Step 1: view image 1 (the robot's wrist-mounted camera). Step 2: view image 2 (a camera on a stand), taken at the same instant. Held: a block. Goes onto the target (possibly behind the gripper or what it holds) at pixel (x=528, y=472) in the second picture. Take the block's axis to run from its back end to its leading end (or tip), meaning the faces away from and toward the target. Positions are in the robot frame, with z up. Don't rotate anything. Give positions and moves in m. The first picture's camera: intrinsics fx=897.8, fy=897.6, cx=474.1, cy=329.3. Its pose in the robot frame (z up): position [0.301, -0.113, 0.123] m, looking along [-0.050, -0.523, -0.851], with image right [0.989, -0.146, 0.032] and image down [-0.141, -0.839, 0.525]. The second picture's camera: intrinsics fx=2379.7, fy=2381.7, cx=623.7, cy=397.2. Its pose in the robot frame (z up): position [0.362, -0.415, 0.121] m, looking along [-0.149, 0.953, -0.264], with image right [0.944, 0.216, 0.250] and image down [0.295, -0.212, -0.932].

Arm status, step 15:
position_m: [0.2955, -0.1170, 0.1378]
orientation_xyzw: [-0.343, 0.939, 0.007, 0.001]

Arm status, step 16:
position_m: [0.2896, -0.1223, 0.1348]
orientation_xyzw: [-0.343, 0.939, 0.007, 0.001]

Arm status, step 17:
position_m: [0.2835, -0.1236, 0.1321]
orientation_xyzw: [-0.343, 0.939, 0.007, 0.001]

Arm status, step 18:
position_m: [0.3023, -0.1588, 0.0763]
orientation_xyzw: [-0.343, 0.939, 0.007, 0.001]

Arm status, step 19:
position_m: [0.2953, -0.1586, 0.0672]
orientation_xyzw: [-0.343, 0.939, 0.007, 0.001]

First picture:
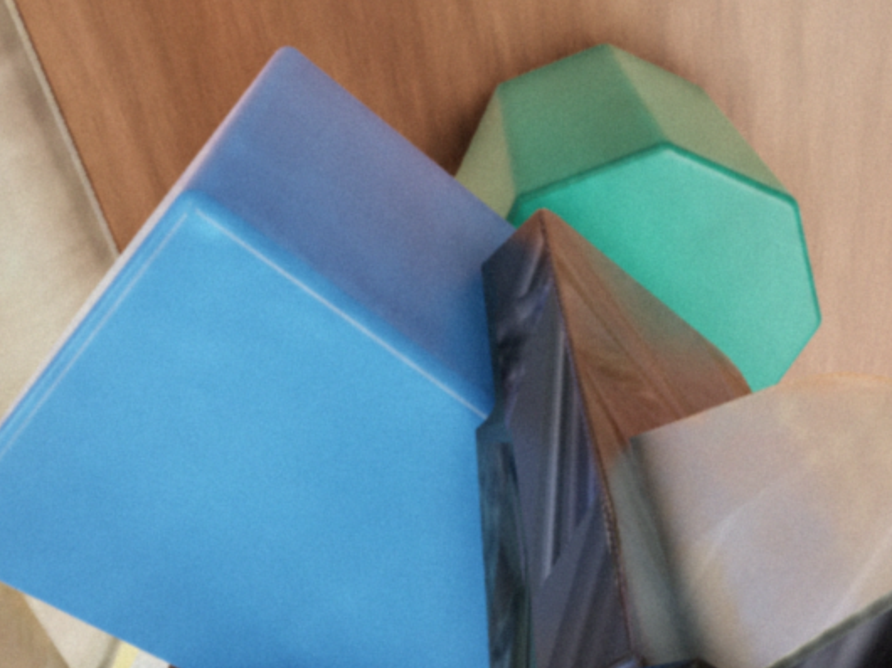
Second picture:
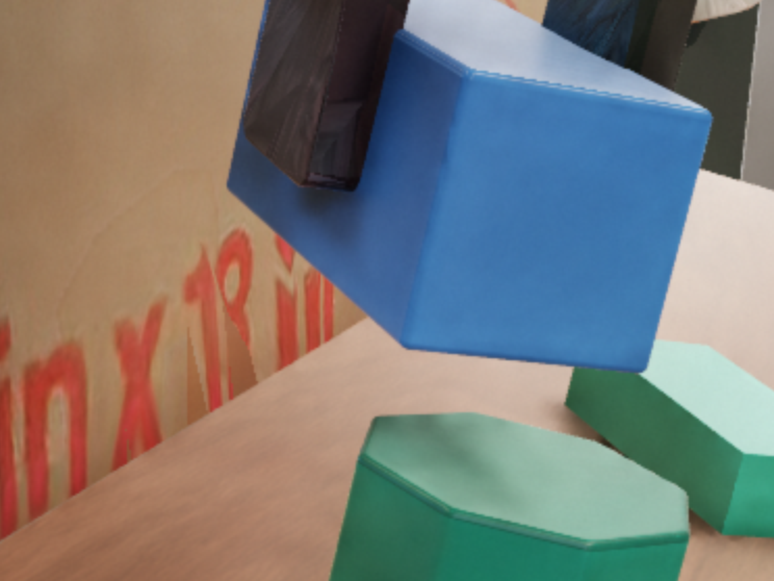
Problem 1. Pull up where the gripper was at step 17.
[0.2835, -0.1236, 0.1321]
